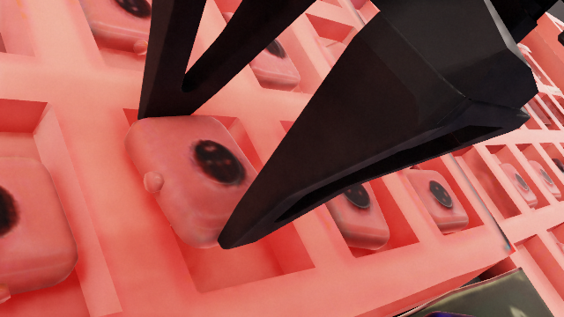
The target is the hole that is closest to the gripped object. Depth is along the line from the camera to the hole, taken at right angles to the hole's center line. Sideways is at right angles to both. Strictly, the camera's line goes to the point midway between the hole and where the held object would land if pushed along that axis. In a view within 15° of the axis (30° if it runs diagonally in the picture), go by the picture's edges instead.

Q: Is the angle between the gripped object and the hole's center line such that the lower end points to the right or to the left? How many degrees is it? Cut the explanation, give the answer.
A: Right, 5 degrees
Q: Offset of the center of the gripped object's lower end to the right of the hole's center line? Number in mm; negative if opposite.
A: -6.7
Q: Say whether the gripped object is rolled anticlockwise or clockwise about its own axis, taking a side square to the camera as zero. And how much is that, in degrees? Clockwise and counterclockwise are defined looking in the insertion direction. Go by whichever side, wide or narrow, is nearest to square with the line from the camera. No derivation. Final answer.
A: Clockwise, 31 degrees
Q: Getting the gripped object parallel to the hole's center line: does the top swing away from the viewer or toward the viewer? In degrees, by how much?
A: Toward, 1 degree
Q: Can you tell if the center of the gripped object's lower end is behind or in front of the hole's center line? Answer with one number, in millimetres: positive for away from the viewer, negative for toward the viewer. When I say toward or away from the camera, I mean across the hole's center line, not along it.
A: -10.3
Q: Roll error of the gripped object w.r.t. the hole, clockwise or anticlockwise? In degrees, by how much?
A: Anticlockwise, 7 degrees
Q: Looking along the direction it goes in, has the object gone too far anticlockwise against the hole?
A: Yes
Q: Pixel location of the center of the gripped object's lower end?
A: (196, 184)
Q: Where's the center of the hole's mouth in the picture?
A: (221, 190)
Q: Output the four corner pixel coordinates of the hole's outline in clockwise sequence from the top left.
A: (121, 107), (239, 117), (316, 268), (197, 295)
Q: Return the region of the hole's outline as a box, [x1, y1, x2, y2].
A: [121, 107, 316, 295]
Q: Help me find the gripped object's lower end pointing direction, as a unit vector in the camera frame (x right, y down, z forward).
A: [-0.55, 0.65, 0.53]
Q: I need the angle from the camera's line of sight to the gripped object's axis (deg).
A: 50 degrees
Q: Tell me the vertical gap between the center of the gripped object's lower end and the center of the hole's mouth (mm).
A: 3.9 mm
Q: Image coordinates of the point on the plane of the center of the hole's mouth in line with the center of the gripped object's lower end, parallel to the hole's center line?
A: (189, 191)
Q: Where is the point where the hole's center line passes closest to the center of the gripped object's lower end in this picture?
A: (228, 183)
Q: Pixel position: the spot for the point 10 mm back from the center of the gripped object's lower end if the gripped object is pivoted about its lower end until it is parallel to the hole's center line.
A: (215, 164)
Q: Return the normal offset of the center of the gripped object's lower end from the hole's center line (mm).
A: 12.3 mm
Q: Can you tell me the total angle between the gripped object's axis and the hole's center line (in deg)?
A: 5 degrees
